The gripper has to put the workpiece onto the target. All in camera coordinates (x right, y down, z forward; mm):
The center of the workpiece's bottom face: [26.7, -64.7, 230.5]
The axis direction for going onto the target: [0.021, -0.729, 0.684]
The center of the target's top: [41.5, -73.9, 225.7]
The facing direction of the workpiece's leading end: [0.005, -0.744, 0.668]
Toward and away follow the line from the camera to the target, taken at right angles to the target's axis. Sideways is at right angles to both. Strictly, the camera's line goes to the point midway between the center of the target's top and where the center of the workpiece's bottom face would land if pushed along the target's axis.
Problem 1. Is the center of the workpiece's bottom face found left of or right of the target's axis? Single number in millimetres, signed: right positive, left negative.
-16.7

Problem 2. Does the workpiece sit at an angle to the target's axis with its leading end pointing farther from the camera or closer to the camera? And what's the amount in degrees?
closer, 1 deg

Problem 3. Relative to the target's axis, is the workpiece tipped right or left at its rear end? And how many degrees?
right, 1 deg

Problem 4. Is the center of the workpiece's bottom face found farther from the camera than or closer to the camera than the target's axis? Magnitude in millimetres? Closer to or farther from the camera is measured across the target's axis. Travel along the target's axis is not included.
farther, 5.9 mm
